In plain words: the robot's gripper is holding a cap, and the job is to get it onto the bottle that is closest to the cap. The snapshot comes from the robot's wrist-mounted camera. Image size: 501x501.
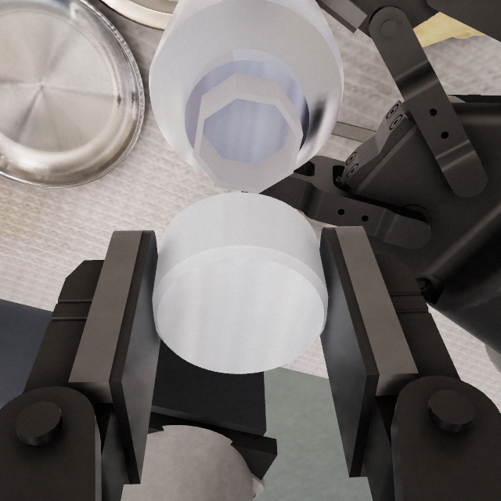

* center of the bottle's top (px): (247, 146)
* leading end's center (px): (239, 258)
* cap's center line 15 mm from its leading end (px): (240, 314)
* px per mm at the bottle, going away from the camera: 4.0
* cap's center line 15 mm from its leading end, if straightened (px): (239, 309)
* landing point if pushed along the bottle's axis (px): (239, 179)

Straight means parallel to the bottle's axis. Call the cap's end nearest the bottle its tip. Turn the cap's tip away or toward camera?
away

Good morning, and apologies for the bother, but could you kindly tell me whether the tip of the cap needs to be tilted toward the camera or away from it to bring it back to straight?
Away

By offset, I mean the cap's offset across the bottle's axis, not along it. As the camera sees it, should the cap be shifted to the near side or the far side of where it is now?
the near side

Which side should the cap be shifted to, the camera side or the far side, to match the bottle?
The camera side, 8.8 mm.
